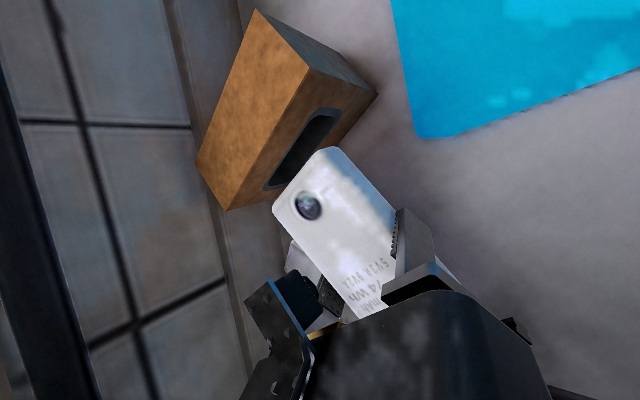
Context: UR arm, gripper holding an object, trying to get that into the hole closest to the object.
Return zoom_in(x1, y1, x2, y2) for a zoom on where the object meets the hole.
zoom_in(160, 40, 460, 340)
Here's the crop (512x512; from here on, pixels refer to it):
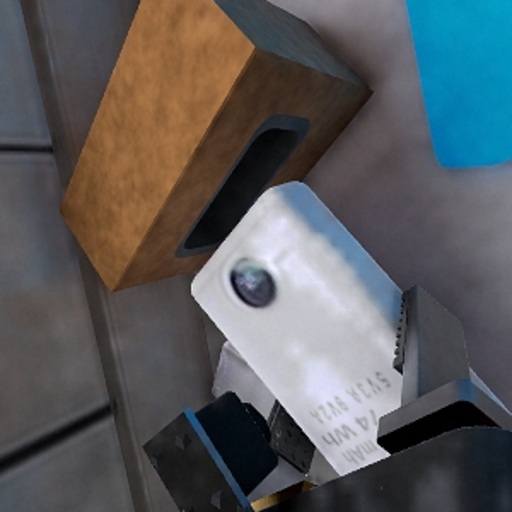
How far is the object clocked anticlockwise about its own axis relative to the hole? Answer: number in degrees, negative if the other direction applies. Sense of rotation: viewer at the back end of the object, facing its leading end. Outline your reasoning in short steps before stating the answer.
Across its leading end, its midline runs from [202, 276] to [280, 181]
Matched to the hole, that would run from [201, 276] to [281, 181]
So it's rolled about 2° anticlockwise
Answer: 2
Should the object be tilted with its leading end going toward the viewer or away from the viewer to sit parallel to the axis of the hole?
away
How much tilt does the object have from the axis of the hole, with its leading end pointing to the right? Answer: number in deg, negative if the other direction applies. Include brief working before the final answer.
Leading end at [237, 233]
50 mm back along its center line: [314, 324]
If it were straight, that would be at [309, 328]
The difference has a component of 6.1 px to the right
At about 2.48 px/mm, that's 6.1 / 2.48 = 2.5 mm
Its back end leans asin(2.5 / 50) = 3° that way, so its leading end points to the left
Answer: -3
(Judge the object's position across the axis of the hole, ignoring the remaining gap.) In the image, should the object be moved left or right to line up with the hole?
Right
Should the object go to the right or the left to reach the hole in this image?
The right
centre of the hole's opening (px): [238, 194]
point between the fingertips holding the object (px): [361, 354]
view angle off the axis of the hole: 65°
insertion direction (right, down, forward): [-0.59, -0.77, 0.25]
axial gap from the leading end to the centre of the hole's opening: 13.9 mm
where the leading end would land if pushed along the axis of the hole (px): [219, 209]
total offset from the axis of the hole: 10.7 mm
